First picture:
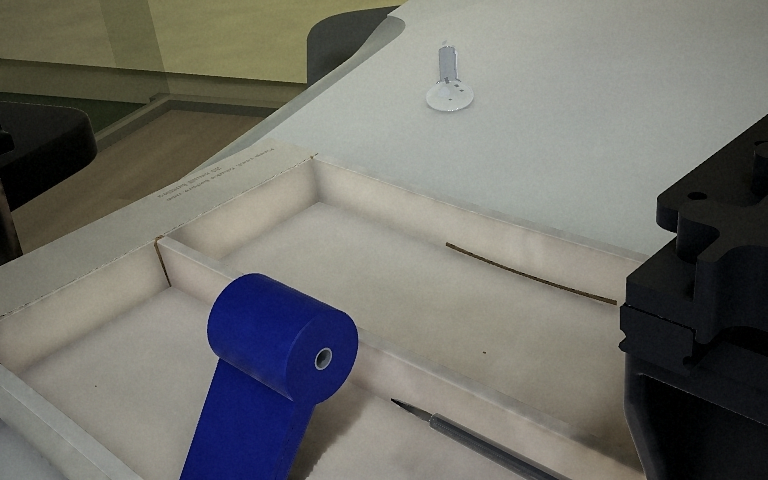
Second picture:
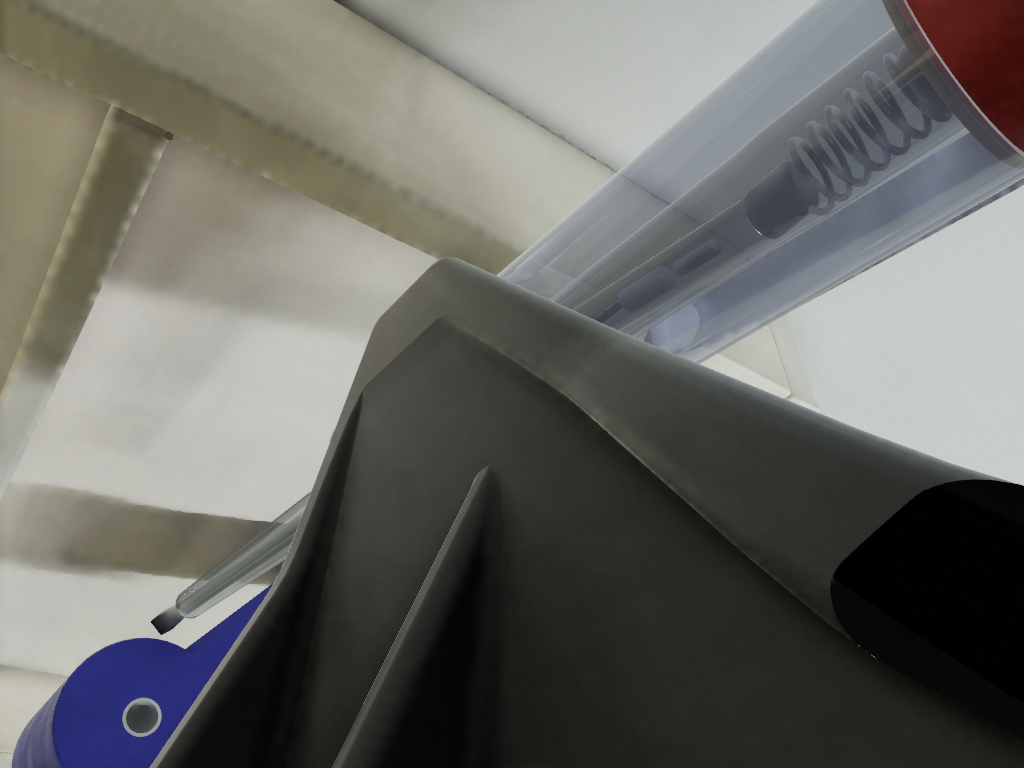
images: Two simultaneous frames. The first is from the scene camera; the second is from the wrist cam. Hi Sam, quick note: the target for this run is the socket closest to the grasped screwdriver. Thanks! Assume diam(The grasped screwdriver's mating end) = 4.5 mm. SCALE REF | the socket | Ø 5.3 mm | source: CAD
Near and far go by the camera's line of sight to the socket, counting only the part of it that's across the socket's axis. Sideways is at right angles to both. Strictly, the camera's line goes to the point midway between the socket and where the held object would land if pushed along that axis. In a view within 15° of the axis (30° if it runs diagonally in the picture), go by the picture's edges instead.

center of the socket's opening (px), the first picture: (323, 358)
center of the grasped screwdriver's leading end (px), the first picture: (394, 399)
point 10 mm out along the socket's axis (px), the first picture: (349, 372)
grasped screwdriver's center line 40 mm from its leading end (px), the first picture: (514, 462)
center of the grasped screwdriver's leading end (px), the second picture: (157, 627)
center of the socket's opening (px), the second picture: (142, 717)
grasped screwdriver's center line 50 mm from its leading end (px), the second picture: (294, 529)
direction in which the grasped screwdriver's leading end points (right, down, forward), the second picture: [-0.61, 0.43, 0.67]
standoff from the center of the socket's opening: 20 mm
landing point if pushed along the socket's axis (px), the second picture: (121, 662)
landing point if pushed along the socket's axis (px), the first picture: (341, 371)

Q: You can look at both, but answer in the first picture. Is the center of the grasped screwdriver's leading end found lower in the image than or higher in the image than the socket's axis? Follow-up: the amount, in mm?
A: lower, 1 mm

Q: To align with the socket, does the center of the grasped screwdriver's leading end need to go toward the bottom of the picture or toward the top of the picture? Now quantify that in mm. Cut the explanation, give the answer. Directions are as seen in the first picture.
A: up, 1 mm

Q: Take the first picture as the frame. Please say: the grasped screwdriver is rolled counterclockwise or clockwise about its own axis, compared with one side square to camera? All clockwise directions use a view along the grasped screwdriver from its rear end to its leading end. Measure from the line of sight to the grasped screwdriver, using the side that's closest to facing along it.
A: counterclockwise

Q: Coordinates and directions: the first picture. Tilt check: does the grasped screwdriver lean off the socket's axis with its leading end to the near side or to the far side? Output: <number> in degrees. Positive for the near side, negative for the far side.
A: -4

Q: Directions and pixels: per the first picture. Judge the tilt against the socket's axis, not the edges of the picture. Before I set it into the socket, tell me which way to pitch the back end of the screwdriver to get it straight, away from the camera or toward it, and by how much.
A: Away from the camera by 4°

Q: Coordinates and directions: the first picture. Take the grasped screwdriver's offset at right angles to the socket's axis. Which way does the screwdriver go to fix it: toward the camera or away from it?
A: Toward the camera, 10 mm.

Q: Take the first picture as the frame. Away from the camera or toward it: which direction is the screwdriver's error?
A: Away from the camera.
